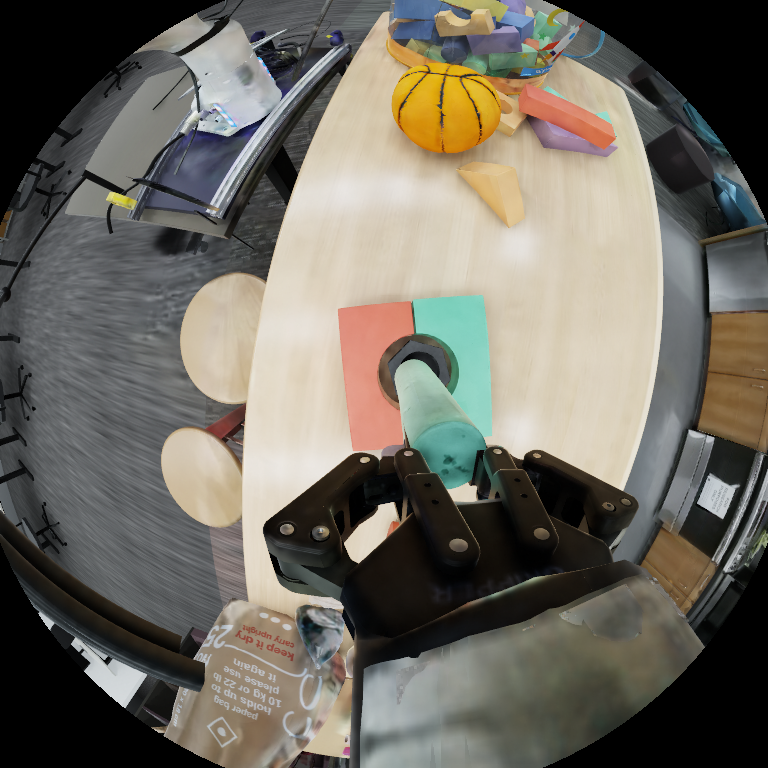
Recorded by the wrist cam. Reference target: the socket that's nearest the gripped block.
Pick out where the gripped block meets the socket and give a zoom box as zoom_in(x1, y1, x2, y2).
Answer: zoom_in(330, 320, 450, 440)
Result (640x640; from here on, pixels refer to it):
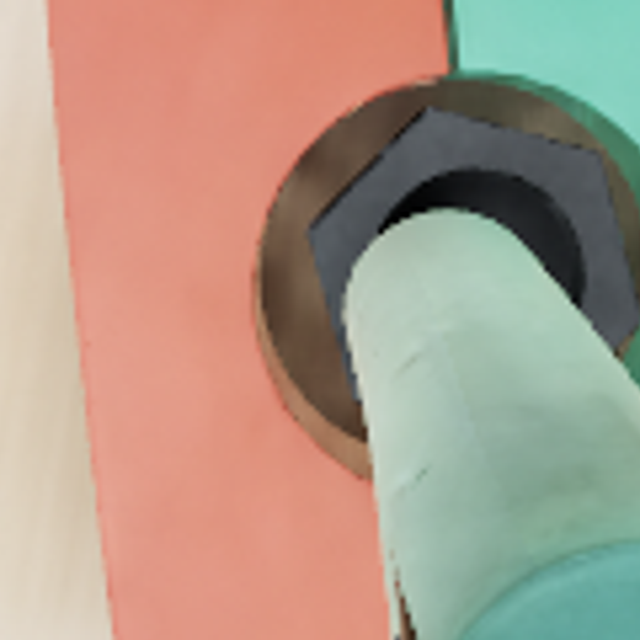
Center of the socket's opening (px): [477, 277]
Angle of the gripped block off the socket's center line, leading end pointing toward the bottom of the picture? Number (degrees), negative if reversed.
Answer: -9
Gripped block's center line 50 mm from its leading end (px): [482, 389]
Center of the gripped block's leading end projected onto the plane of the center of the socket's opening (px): [441, 304]
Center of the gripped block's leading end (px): [445, 309]
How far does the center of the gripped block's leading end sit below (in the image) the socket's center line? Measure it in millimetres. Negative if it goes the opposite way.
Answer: 5.2
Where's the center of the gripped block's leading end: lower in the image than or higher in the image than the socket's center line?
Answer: Lower
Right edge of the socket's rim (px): [585, 277]
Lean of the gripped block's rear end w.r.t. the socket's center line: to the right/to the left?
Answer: Right
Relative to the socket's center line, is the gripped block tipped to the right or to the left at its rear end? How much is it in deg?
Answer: Right, 2°
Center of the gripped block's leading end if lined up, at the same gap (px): [483, 281]
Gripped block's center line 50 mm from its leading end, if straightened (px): [472, 340]
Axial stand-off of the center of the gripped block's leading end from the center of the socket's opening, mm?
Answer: Hard to tell from nearly end-on: roughly 0 to 19 mm. A look from the side would help.
